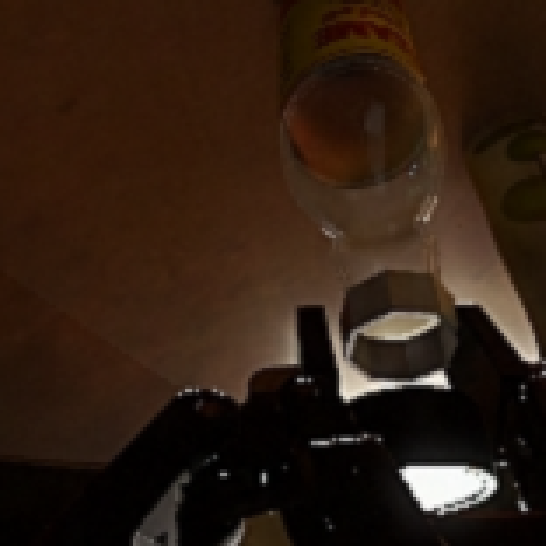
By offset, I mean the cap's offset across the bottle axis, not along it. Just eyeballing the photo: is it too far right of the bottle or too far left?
It's too far left.
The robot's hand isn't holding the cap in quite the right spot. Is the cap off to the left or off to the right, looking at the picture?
It's off to the left.
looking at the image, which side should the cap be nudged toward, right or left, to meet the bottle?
right
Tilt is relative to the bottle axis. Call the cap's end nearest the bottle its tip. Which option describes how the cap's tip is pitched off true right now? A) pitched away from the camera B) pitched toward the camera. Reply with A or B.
B
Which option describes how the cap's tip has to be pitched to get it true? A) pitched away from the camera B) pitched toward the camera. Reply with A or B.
A
